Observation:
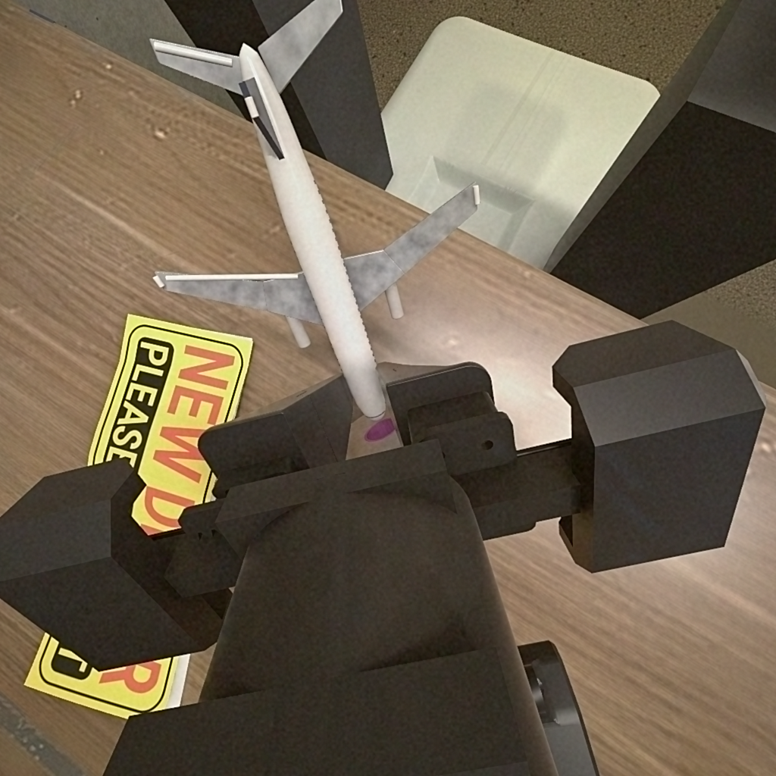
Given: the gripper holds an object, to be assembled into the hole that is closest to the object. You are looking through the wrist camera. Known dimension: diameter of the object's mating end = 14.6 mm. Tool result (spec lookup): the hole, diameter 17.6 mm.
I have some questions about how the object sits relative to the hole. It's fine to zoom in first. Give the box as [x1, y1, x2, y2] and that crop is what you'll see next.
[330, 350, 460, 480]
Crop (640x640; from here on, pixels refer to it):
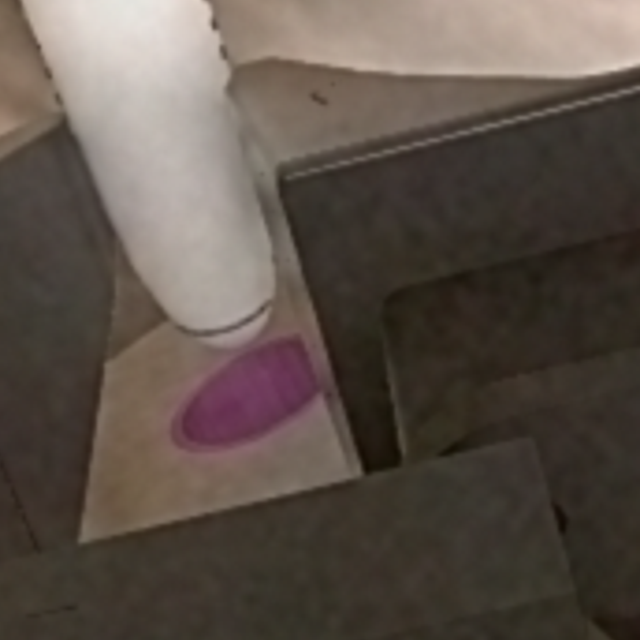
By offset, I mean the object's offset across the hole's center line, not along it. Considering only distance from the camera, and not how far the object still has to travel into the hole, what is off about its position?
It is too far from the camera
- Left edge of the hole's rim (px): (181, 432)
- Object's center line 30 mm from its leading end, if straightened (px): (102, 88)
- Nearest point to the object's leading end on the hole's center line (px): (241, 357)
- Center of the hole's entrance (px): (259, 390)
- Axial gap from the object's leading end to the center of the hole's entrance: 4 mm
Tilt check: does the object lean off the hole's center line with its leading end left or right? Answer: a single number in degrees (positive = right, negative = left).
-6
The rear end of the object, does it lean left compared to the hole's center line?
No
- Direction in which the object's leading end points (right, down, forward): [0.25, 0.77, 0.58]
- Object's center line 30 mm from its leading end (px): (150, 105)
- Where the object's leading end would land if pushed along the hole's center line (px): (254, 372)
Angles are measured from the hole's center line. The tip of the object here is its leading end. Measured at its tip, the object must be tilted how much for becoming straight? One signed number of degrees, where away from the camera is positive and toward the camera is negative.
-17°
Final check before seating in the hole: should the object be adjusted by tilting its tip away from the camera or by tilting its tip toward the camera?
It should be adjusted by tilting its tip 17° toward the camera.
